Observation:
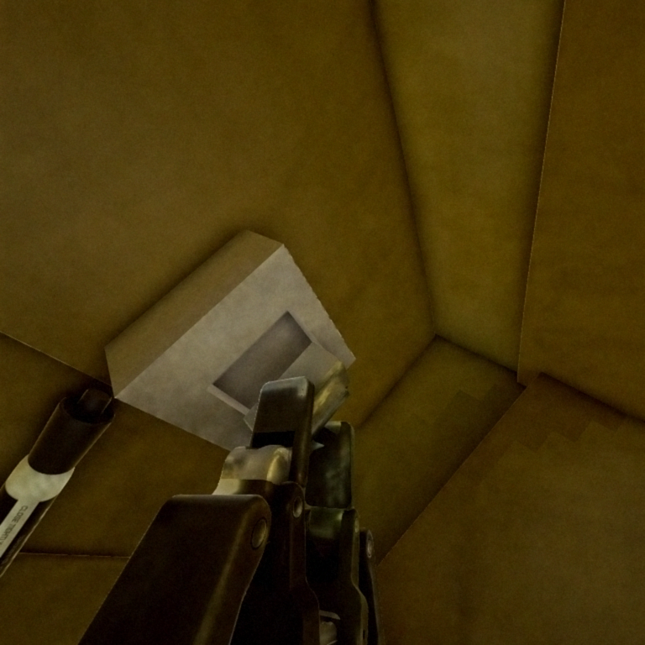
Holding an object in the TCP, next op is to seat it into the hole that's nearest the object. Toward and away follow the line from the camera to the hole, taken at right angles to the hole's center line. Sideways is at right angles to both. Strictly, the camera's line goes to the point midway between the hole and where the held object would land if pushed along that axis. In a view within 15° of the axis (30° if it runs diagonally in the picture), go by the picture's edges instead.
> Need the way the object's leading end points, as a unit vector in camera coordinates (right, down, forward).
[-0.64, -0.38, 0.67]
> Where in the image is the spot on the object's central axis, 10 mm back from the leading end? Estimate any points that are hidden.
(313, 410)
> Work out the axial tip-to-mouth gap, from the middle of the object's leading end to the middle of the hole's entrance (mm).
2.3 mm
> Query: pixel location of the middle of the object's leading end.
(300, 397)
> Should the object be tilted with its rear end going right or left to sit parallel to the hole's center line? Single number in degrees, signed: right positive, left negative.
-2
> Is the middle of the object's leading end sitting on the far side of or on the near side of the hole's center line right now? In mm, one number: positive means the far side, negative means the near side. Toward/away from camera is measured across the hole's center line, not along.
19.7
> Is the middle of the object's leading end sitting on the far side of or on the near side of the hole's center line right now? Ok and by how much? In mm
far side, 19.7 mm
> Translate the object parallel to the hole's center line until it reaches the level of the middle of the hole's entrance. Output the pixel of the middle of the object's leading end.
(297, 395)
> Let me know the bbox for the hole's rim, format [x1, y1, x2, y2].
[205, 305, 332, 430]
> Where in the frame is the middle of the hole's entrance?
(279, 373)
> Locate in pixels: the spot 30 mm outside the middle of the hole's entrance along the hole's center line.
(321, 415)
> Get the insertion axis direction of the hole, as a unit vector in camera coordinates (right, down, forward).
[-0.61, -0.39, 0.69]
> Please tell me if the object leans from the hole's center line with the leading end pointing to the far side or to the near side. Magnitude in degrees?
near side, 1°
